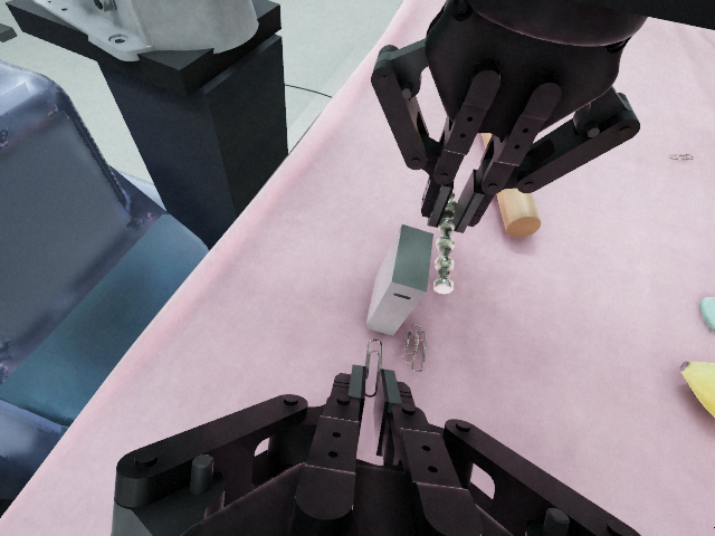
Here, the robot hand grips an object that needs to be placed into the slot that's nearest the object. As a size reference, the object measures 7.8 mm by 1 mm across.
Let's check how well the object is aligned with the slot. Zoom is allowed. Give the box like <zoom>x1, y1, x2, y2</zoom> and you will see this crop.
<zoom>320, 260, 500, 440</zoom>
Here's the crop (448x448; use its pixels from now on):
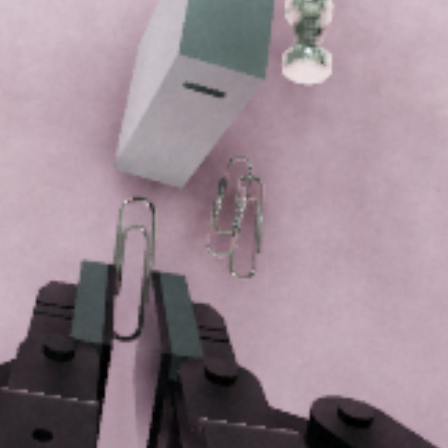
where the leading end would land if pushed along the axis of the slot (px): (162, 82)

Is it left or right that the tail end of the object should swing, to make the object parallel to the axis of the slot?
left

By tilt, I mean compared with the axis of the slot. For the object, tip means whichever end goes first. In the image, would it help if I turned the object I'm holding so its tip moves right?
Yes

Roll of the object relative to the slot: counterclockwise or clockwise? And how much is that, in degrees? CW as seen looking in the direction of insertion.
Can't tell exactly from this view: probably between 10° clockwise and 23° counterclockwise. I'd look again from closer, or from another side.
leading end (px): (140, 197)

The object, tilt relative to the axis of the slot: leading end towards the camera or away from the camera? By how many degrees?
away, 1°

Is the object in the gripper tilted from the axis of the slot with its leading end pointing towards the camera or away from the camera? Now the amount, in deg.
away, 1°

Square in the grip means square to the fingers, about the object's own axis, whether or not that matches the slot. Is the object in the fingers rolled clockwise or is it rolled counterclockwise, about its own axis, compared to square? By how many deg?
Hard to tell from this view: somewhere between 16° clockwise and 17° counterclockwise. A closer look or another angle would help.
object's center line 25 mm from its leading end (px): (127, 323)
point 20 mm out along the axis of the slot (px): (190, 174)
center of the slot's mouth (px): (204, 90)
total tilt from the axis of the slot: 4°
